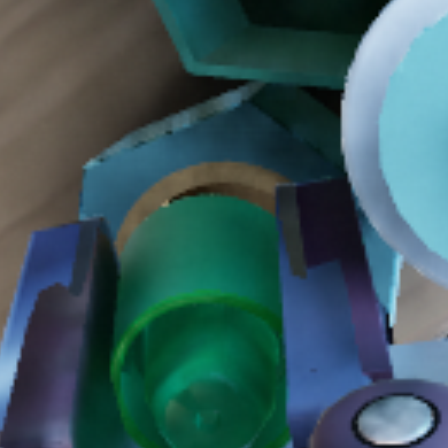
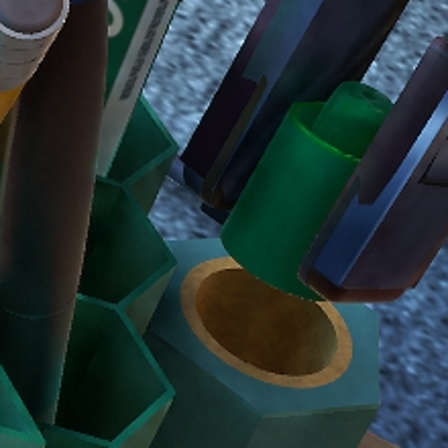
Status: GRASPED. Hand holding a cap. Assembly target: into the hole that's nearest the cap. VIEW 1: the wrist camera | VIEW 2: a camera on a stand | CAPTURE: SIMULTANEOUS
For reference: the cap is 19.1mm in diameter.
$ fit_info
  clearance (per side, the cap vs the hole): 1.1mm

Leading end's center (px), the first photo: (212, 284)
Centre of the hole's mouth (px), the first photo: (228, 281)
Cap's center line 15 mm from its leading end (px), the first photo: (210, 354)
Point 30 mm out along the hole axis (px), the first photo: (176, 365)
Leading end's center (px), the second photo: (283, 262)
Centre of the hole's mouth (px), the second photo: (266, 321)
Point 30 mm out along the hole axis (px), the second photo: (352, 160)
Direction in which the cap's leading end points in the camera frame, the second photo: [-0.40, 0.83, 0.39]
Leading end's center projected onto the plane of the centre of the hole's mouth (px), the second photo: (252, 322)
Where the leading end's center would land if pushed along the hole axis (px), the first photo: (230, 257)

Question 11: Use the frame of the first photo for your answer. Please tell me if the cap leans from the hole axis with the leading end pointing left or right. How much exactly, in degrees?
Left, 9°

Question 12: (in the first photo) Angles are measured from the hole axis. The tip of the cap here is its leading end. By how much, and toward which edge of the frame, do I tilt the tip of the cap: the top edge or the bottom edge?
10° toward the bottom edge

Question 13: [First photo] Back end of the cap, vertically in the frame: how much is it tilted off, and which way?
10°, down

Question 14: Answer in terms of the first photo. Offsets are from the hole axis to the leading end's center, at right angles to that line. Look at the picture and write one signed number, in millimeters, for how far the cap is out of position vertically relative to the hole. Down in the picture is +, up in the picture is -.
-2.6 mm

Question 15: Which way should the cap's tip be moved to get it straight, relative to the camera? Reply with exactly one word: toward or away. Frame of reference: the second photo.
away

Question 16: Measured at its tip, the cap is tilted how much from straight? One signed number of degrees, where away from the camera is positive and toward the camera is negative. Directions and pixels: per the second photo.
-13°
